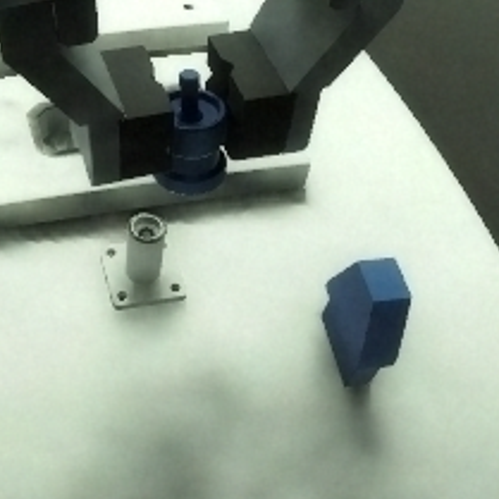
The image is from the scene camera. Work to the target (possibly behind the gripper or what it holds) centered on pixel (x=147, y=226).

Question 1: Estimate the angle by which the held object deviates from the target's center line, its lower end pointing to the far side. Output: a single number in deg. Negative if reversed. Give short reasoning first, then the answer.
If it were straight, the held object would be seen about 46° from end-on
It's seen about 48° from end-on
Its top leans 48 - 46 = 2° to the far side, so its lower end points to the near side
Final answer: -2
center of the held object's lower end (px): [188, 170]
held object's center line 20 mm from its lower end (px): [189, 85]
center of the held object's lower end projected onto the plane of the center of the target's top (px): [180, 229]
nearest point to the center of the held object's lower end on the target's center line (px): [151, 168]
